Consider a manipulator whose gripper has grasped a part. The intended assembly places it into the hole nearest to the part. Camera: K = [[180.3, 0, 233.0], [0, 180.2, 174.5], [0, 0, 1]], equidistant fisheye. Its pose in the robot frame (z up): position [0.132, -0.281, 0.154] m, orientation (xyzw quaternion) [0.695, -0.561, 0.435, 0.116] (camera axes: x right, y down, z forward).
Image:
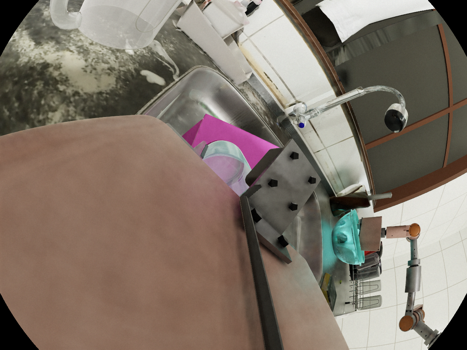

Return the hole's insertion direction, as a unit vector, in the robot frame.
[0.55, -0.40, -0.73]
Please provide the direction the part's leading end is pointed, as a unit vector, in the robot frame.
[0.77, -0.44, -0.46]
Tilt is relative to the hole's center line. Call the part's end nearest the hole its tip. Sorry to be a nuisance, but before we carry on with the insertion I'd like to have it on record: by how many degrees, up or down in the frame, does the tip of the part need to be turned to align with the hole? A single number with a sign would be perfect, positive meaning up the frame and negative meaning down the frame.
-15.5°
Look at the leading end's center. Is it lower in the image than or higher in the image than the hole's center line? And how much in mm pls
3 mm higher
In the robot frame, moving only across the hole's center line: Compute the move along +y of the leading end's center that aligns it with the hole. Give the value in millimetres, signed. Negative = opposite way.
-2
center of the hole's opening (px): [221, 164]
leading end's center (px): [221, 161]
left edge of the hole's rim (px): [196, 164]
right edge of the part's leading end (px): [243, 163]
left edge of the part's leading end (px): [200, 160]
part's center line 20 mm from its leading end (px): [221, 167]
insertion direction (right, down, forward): [-0.27, -0.11, 0.96]
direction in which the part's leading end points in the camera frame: [-0.05, -0.38, 0.93]
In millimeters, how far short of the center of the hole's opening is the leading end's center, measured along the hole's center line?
Unclear when looking along the axis: about 2 to 25 mm. A side view would settle it.
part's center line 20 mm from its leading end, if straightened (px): [225, 162]
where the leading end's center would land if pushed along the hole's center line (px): [220, 161]
